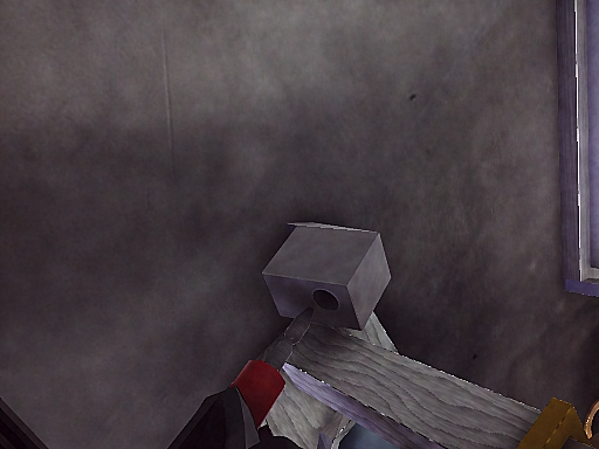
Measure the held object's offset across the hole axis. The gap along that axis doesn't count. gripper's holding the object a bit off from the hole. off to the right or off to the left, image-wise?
to the left
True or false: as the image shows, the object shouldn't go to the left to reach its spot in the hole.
True
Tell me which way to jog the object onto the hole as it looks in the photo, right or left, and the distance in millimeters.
Right, 2.8 millimeters
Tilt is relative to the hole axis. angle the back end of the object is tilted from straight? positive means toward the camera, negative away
+2°
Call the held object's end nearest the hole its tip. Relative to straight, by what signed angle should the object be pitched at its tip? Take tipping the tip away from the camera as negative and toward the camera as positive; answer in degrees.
+2°
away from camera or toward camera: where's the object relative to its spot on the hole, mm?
away from camera, 7.8 mm
